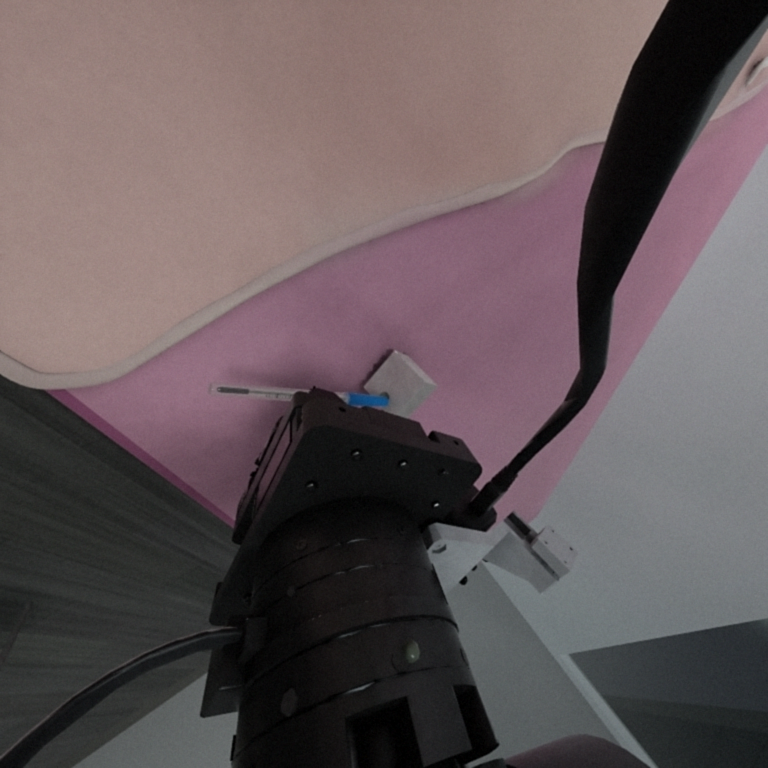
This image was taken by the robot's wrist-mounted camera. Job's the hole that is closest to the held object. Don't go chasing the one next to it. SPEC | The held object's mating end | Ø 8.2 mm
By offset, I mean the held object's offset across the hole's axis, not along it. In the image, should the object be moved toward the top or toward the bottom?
Top
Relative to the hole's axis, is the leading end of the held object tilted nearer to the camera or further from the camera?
Nearer
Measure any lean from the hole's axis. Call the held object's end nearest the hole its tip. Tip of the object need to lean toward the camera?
No
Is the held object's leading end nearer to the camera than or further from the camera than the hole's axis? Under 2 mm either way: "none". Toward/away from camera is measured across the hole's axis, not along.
Nearer
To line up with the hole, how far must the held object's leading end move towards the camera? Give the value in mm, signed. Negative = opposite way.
-3.3
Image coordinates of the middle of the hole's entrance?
[384, 397]
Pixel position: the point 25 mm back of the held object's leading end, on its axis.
[362, 400]
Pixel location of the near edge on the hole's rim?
[389, 397]
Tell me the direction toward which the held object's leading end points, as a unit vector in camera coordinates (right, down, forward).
[0.68, 0.10, 0.72]
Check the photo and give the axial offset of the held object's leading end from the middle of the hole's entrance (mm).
2.4
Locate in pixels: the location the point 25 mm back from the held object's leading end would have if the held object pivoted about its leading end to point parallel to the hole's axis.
[369, 400]
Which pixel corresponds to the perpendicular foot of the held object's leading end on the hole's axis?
[382, 397]
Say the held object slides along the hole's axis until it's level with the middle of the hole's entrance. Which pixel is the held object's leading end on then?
[387, 401]
